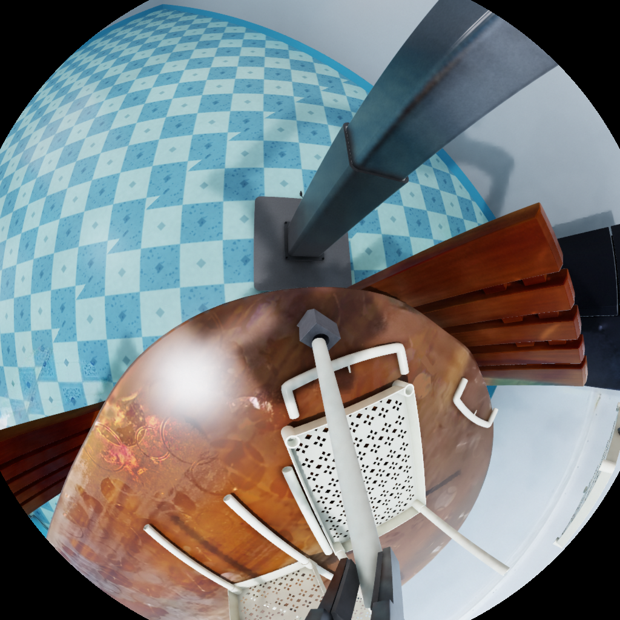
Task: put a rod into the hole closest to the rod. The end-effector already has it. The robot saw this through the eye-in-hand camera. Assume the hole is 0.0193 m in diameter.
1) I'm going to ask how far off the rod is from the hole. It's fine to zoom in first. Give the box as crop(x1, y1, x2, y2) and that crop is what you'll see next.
crop(260, 310, 360, 410)
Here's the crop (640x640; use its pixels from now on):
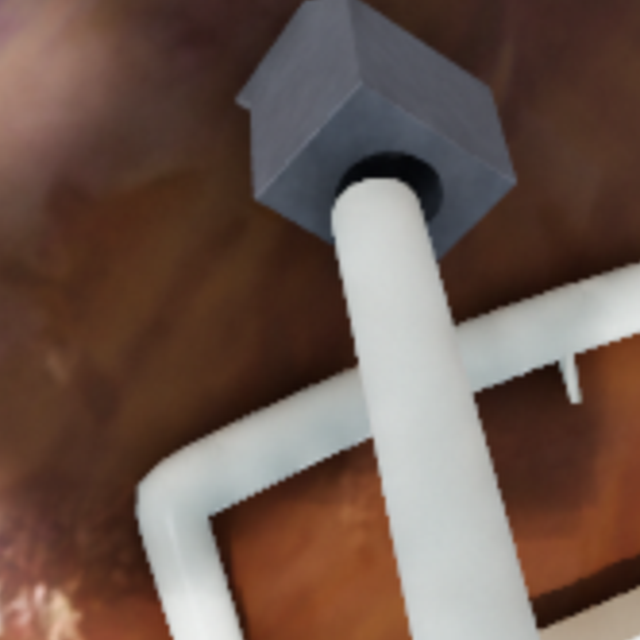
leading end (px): [375, 214]
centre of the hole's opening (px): [389, 196]
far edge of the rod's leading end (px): [381, 249]
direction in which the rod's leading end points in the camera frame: [-0.10, -0.46, 0.88]
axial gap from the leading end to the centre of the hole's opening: 4.4 mm
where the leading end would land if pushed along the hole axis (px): [373, 199]
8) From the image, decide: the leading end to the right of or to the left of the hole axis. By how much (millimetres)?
left, 2.7 mm
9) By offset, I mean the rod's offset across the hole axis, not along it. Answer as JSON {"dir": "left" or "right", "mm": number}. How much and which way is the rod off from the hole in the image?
{"dir": "left", "mm": 2.7}
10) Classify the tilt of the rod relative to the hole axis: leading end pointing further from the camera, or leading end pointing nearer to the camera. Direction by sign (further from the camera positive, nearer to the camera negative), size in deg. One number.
+1.2
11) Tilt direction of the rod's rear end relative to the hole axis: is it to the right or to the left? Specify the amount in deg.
right, 3.0 degrees
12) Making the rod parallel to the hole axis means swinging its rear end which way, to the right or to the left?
left
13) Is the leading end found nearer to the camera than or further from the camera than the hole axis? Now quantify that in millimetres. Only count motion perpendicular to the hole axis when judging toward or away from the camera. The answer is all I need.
further, 0.1 mm
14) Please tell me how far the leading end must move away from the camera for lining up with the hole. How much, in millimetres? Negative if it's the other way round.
-0.1
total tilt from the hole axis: 3.2 degrees
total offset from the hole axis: 2.7 mm
